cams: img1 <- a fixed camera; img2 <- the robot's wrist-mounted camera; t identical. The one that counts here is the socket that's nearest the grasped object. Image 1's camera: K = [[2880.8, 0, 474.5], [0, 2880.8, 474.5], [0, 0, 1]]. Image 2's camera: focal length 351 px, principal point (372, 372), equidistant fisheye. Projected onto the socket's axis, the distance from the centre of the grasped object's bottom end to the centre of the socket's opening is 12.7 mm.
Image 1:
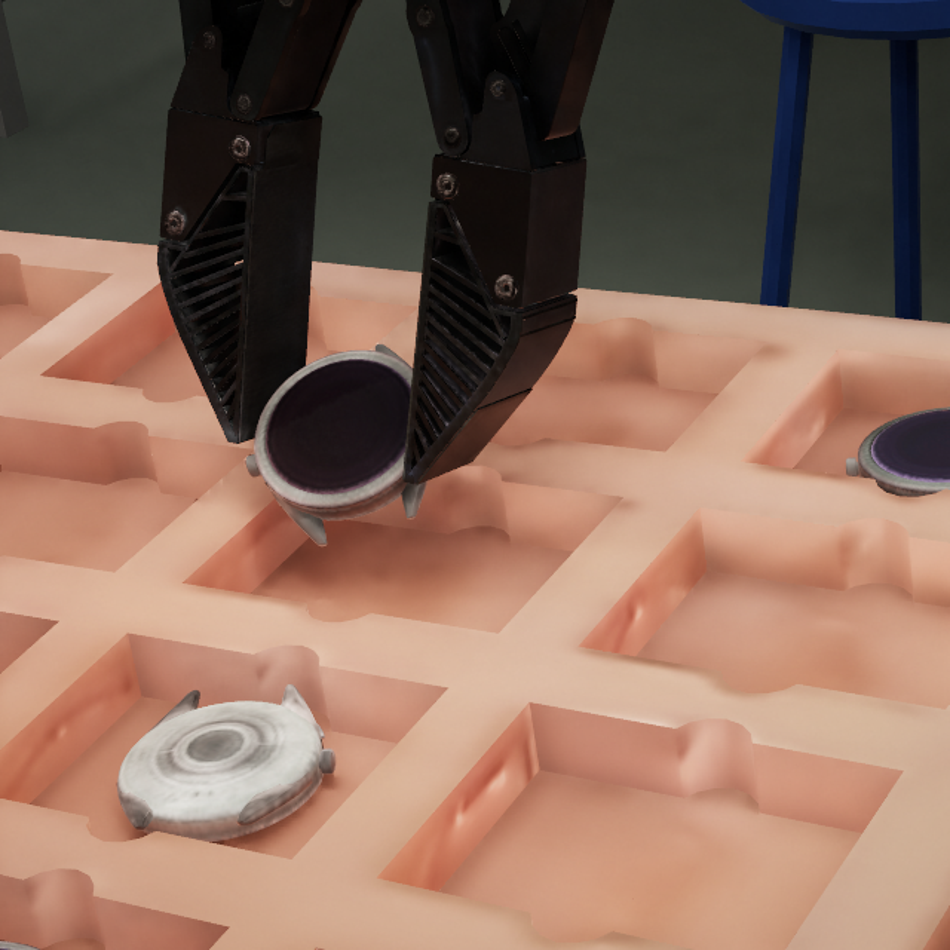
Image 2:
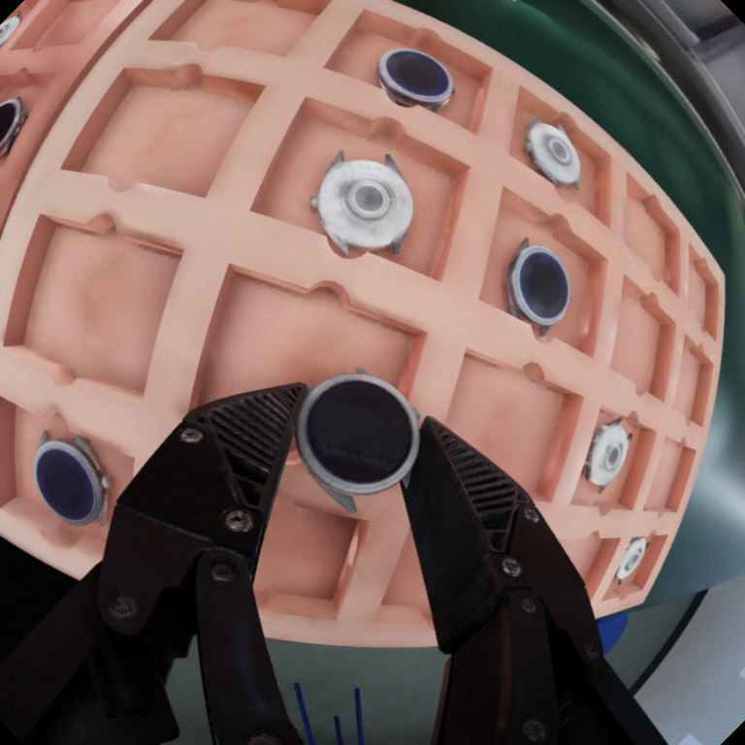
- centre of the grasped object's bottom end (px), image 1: (354, 448)
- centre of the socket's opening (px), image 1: (404, 542)
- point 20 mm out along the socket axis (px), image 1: (390, 461)
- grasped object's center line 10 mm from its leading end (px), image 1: (340, 425)
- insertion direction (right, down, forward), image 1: [0.14, 0.88, 0.45]
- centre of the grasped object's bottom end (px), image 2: (354, 438)
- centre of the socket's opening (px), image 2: (308, 375)
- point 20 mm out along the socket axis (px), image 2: (313, 381)
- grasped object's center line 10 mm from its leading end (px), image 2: (361, 430)
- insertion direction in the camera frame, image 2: [-0.25, -0.09, 0.96]
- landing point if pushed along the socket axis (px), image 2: (347, 429)
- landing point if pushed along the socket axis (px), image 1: (363, 498)
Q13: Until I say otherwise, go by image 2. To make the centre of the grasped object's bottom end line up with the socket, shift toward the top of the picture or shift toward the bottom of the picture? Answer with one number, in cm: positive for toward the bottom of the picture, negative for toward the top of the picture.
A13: -2.12
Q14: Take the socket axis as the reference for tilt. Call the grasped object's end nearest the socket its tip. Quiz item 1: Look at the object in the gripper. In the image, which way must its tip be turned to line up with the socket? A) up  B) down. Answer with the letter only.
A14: A
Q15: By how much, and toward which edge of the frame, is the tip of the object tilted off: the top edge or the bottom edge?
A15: 31° toward the bottom edge
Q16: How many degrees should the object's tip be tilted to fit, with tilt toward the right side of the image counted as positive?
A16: 4°
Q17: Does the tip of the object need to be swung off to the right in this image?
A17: Yes.
